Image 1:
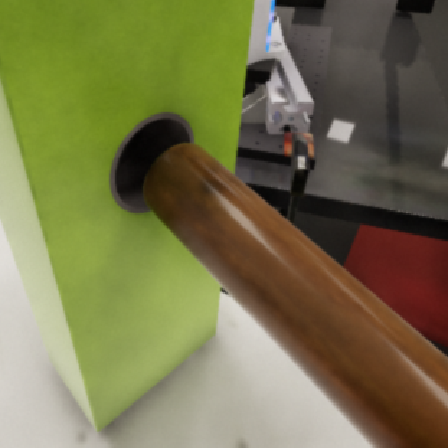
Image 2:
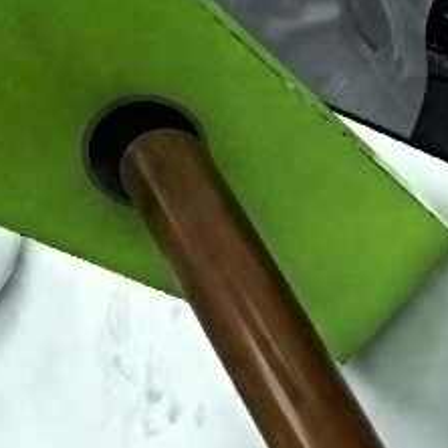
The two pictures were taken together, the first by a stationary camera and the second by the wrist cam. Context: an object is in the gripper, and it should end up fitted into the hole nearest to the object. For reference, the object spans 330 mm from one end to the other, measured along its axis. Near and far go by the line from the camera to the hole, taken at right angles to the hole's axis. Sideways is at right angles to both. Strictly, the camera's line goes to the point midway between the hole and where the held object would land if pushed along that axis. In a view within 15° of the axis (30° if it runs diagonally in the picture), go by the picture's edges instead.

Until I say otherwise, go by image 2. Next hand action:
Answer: Swing the object's rear end 8 degrees toward the viewer, pivoting on its leading end. Move the object 1.5 mm to the left. Then slide it straight in.
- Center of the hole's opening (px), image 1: [155, 165]
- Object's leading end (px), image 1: [170, 172]
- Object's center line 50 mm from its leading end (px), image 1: [380, 377]
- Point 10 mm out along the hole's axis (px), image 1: [187, 187]
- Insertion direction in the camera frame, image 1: [-0.67, -0.47, 0.58]
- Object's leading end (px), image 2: [162, 161]
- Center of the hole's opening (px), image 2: [148, 155]
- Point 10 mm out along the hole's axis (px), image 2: [167, 185]
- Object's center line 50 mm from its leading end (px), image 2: [283, 370]
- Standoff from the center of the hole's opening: 3.3 mm
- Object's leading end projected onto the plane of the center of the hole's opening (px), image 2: [156, 151]
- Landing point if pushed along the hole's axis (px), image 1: [160, 166]
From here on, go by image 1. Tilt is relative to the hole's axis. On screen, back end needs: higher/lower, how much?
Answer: Higher, 8°
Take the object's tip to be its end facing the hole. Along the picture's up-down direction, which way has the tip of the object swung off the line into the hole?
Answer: Upward
